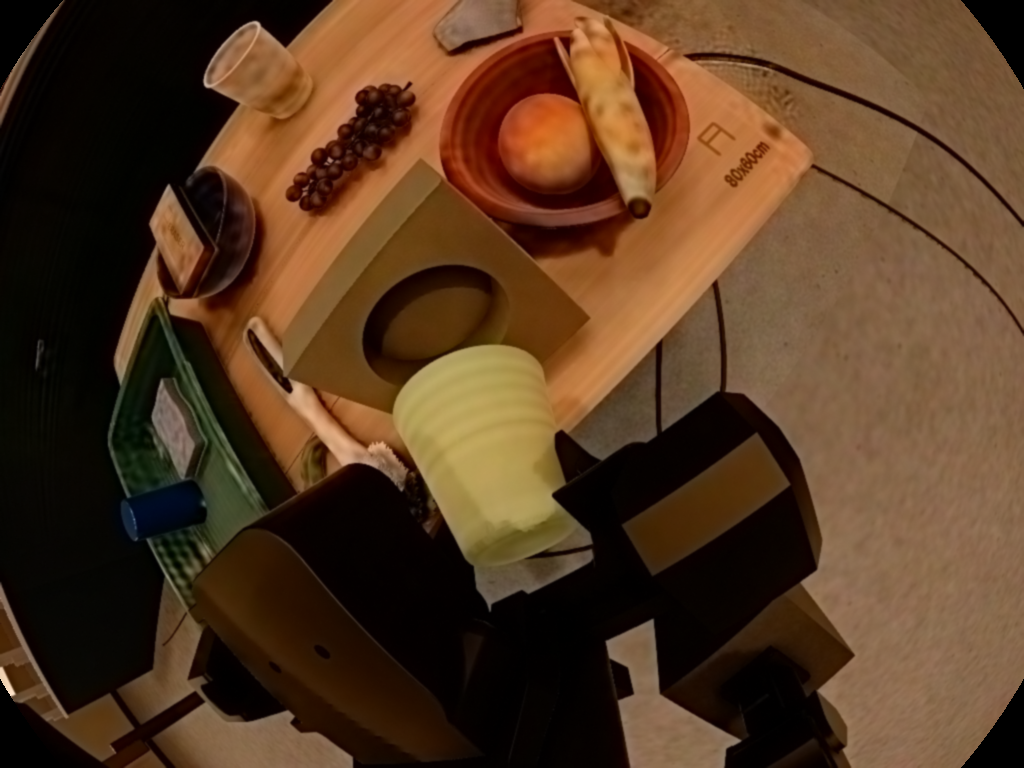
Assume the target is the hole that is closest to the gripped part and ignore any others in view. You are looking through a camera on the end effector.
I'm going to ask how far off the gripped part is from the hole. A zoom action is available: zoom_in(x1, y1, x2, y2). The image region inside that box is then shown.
zoom_in(190, 180, 630, 620)
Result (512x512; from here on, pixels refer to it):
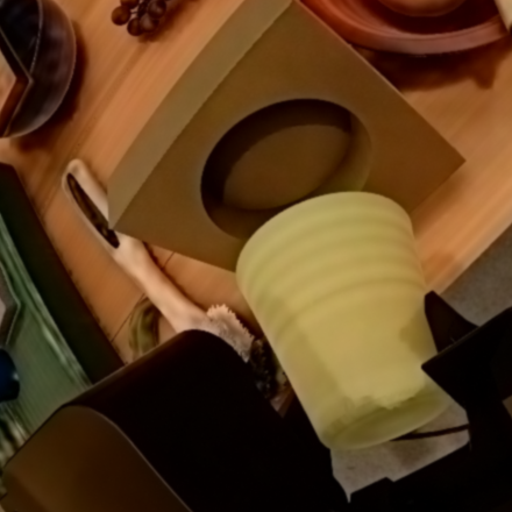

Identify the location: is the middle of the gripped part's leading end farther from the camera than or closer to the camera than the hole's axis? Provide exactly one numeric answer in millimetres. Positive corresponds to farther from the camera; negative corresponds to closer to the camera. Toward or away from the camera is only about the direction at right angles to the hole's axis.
20.6

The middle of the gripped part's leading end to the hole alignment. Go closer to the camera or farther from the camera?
closer

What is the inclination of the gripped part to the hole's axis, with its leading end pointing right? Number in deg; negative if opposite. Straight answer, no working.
4.5

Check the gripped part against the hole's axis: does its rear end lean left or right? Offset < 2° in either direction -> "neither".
left
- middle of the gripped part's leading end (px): (326, 258)
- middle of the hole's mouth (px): (290, 178)
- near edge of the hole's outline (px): (257, 110)
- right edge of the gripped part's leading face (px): (410, 222)
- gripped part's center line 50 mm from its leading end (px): (365, 358)
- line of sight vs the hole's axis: 42.6°
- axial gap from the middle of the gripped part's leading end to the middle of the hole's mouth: 33.8 mm
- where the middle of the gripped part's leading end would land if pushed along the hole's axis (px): (301, 208)
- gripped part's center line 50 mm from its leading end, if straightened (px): (374, 353)
